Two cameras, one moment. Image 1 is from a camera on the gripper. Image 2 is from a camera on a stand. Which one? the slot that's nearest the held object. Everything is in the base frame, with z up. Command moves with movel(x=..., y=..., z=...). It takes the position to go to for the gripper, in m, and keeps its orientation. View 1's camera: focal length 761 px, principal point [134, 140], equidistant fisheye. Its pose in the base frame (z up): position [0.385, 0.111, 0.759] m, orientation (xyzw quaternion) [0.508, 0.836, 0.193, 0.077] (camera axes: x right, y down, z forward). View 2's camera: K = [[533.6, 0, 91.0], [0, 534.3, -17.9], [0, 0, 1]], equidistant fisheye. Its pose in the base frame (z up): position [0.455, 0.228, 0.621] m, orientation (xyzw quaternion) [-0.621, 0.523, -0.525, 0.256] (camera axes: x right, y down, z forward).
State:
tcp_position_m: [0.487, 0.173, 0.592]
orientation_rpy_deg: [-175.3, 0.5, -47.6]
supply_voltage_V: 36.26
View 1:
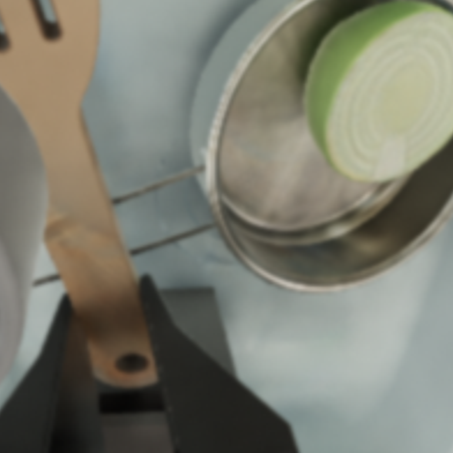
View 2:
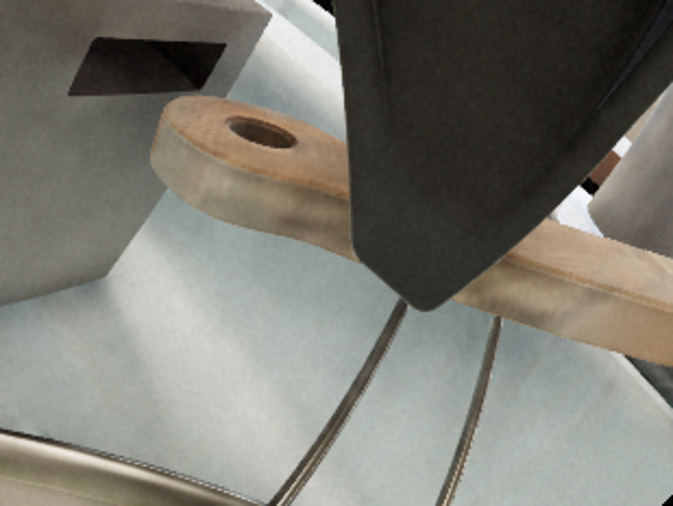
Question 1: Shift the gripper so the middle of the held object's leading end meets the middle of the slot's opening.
movel(x=0.492, y=0.176, z=0.597)

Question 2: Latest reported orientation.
[-175.3, 0.5, -47.6]
